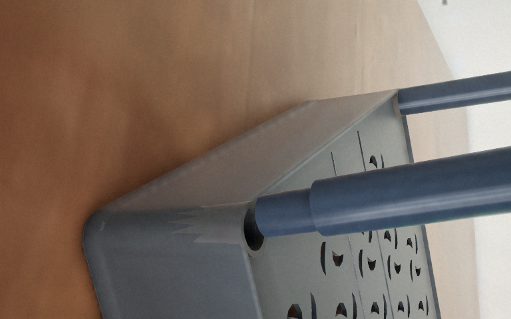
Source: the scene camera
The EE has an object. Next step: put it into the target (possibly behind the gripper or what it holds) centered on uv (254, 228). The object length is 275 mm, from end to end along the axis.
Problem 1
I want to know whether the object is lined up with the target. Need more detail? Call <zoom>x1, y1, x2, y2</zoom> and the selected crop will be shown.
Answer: <zoom>160, 79, 400, 319</zoom>
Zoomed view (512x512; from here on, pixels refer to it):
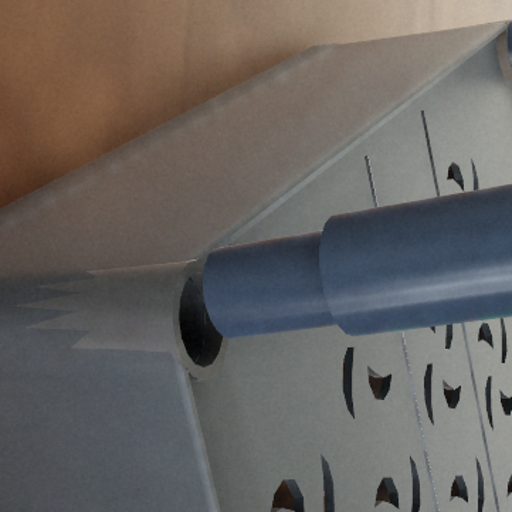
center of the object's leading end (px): x=226, y=292
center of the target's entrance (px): x=201, y=319
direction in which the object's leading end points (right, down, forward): [-0.86, 0.18, 0.48]
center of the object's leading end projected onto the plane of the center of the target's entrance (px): x=197, y=295
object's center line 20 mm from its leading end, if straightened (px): x=363, y=282

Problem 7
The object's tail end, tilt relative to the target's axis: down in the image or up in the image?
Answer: up

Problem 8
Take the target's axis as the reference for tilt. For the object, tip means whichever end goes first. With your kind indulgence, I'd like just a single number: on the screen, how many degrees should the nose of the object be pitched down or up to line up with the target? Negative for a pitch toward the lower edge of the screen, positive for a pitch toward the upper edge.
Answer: +4°

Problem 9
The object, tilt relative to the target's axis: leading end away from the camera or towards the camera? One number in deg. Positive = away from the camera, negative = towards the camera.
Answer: 2

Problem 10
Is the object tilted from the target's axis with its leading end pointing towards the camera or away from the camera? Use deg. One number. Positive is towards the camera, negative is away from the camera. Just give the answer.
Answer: -2

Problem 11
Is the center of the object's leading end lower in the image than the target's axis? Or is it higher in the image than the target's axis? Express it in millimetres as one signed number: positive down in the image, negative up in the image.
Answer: -3.4

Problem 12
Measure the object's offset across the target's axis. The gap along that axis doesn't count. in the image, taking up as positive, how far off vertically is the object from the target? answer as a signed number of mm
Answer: +3.4 mm

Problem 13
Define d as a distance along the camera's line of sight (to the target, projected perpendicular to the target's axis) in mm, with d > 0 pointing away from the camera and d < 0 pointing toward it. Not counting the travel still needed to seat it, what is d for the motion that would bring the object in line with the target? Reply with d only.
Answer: 0.8

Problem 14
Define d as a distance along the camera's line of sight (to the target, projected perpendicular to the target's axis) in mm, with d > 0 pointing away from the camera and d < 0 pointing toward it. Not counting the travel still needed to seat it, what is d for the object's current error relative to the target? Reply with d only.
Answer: -0.8
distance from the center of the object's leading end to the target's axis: 3.5 mm
